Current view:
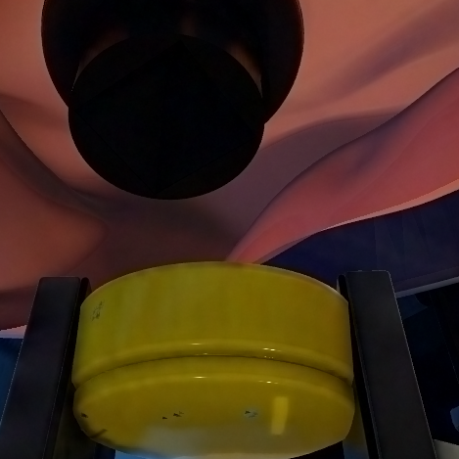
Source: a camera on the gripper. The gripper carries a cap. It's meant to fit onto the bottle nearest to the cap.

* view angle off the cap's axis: 67°
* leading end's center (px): (215, 326)
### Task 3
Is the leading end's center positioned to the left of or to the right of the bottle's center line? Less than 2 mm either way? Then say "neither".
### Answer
right
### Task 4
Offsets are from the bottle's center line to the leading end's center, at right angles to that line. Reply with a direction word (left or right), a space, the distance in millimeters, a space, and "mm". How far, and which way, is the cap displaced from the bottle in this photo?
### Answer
right 8.2 mm
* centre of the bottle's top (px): (166, 123)
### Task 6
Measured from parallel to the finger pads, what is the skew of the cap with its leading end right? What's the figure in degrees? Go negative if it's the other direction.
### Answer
0
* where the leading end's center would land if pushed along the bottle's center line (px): (213, 210)
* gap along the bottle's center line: 2.67 cm
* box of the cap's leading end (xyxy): [77, 261, 353, 373]
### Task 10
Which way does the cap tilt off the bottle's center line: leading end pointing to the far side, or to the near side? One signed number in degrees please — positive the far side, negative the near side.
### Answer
-18
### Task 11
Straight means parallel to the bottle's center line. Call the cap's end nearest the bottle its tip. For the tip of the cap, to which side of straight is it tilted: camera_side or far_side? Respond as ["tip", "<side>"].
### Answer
["tip", "camera_side"]
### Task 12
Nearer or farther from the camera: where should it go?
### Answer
nearer
